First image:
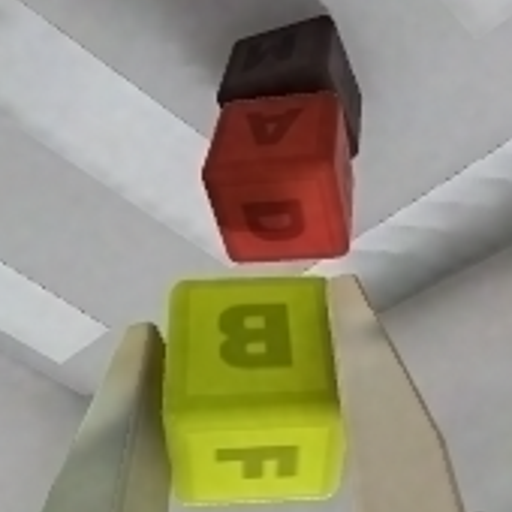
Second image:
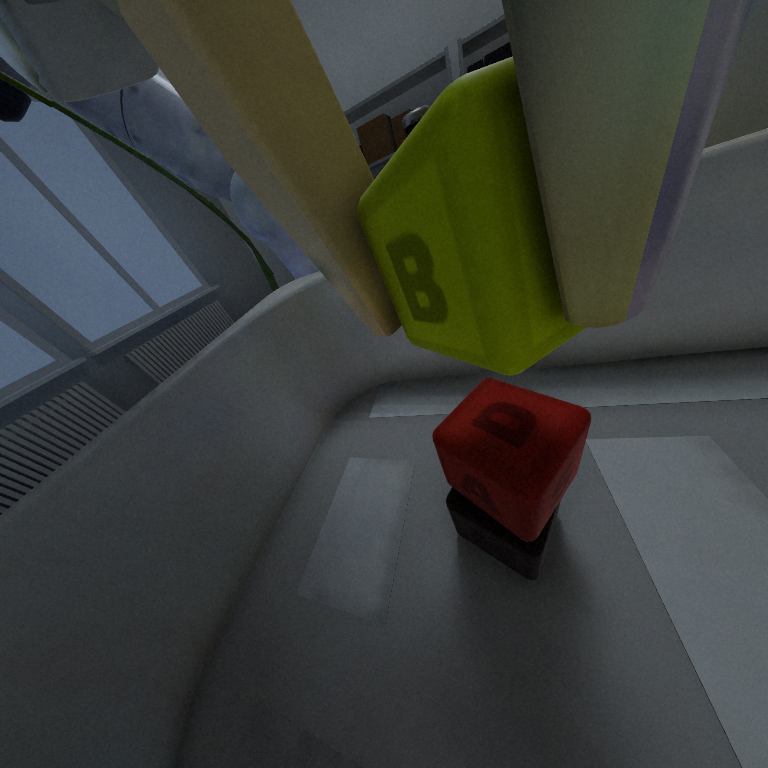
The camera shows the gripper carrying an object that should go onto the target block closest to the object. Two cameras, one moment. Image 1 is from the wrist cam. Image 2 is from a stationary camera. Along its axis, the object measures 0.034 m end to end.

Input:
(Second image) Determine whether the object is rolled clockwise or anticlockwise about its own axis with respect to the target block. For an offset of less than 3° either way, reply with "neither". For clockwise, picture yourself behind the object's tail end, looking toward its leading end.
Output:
Clockwise
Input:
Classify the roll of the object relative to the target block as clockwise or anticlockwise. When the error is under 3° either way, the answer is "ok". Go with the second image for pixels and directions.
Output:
Clockwise
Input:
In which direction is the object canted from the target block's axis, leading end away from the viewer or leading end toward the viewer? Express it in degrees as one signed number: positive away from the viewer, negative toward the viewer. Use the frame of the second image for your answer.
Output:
-7
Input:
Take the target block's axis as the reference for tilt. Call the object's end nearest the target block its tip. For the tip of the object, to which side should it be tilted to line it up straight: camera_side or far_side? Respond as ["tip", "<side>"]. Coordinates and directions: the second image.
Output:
["tip", "far_side"]
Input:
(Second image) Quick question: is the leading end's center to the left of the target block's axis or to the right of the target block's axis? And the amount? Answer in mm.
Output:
1.6 mm right
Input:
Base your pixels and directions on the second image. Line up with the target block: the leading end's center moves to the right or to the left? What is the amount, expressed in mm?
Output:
1.6 mm left
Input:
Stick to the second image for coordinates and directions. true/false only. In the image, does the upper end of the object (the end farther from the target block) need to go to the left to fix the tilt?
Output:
false
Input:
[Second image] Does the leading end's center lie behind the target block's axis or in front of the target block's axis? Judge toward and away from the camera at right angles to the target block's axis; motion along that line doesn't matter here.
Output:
In front
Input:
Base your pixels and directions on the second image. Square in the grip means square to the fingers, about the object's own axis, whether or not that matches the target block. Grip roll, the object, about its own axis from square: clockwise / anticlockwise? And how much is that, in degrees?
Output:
17° clockwise
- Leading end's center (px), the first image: (251, 322)
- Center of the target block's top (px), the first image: (276, 220)
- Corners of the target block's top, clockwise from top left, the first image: (200, 177), (328, 167), (346, 260), (231, 267)
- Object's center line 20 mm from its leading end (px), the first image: (255, 399)
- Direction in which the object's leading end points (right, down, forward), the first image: [-0.07, -0.66, 0.75]
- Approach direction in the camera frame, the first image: [0.11, -0.66, 0.75]
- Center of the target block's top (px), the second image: (504, 420)
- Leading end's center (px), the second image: (507, 324)
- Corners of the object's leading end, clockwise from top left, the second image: (410, 348), (503, 292), (657, 286), (514, 386)
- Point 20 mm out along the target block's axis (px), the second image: (501, 369)
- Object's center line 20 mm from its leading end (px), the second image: (487, 224)
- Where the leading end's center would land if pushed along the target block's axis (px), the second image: (510, 422)
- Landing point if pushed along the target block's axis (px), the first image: (269, 221)
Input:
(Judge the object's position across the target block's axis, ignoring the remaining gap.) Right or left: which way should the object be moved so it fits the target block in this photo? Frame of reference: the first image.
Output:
right
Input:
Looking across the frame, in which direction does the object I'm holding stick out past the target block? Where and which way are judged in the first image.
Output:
To the left.
